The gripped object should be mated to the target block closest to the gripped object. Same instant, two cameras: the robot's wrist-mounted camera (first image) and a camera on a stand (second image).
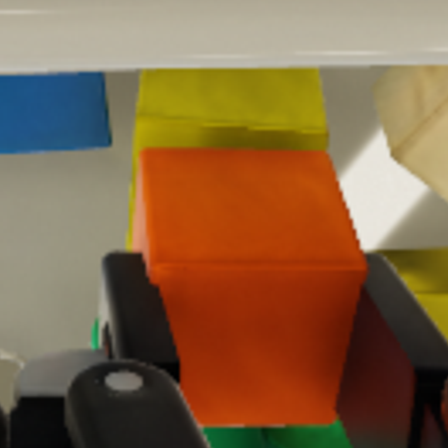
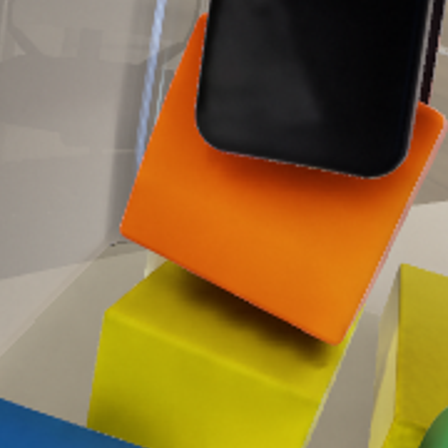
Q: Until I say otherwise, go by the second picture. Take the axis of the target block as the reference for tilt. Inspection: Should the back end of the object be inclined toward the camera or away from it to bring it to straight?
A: The back end should be inclined 7° toward the camera.

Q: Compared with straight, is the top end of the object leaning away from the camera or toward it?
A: Away

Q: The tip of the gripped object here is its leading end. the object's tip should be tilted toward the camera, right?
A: no

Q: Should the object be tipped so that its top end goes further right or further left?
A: left
